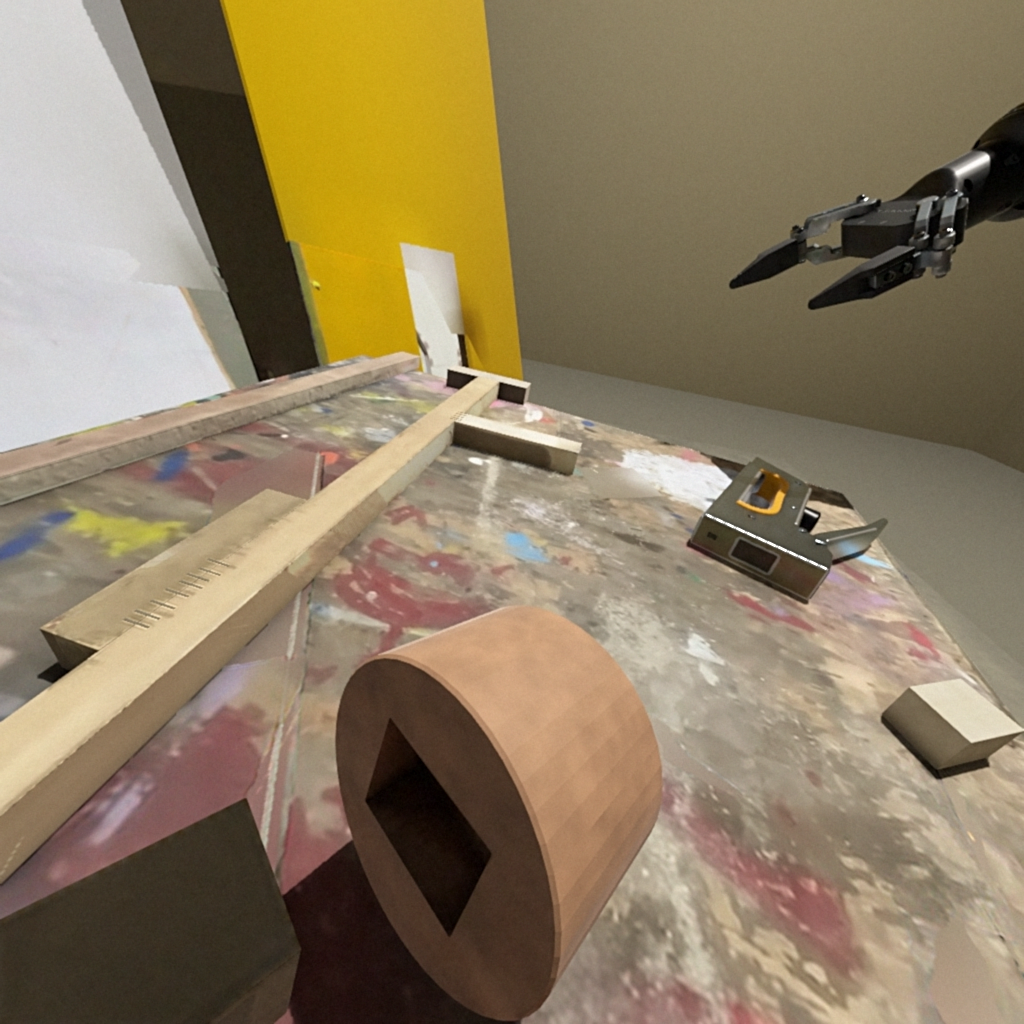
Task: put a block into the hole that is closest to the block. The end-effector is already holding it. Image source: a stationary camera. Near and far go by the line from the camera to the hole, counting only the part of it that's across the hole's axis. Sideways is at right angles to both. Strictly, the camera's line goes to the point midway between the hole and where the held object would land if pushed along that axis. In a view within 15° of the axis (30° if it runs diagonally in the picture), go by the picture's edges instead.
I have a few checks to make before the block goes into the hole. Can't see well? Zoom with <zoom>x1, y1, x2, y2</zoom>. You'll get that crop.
<zoom>0, 454, 570, 1024</zoom>
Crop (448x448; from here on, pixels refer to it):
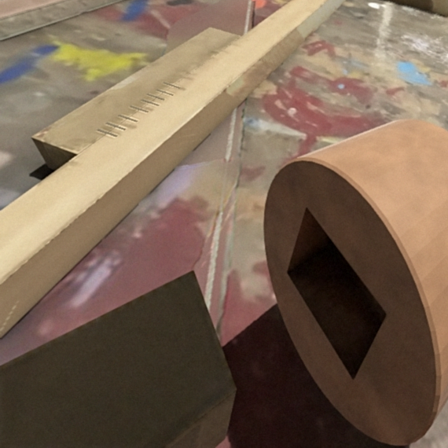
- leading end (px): (209, 350)
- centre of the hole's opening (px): (328, 290)
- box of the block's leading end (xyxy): [189, 268, 237, 438]
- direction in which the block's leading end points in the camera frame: [0.69, -0.09, 0.72]
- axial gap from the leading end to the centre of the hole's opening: 20.8 mm
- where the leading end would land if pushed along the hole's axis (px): (304, 282)
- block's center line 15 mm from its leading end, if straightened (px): (106, 423)
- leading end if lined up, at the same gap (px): (230, 366)
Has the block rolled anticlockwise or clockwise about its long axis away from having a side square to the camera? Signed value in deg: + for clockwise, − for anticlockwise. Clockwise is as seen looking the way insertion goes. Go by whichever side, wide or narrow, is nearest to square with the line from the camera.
-21
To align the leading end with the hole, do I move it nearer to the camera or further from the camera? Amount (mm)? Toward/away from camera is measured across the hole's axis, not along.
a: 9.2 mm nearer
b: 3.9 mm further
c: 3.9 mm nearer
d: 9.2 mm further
a
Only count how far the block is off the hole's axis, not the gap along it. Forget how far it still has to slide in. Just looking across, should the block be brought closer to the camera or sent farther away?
closer
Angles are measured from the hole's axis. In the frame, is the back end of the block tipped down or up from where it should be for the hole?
up
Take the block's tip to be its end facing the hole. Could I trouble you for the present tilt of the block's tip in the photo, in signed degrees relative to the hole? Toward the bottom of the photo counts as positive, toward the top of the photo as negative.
+2°
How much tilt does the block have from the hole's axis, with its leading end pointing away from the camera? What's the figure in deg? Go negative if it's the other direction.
-3
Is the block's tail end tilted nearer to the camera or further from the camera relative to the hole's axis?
further
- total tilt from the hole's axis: 4°
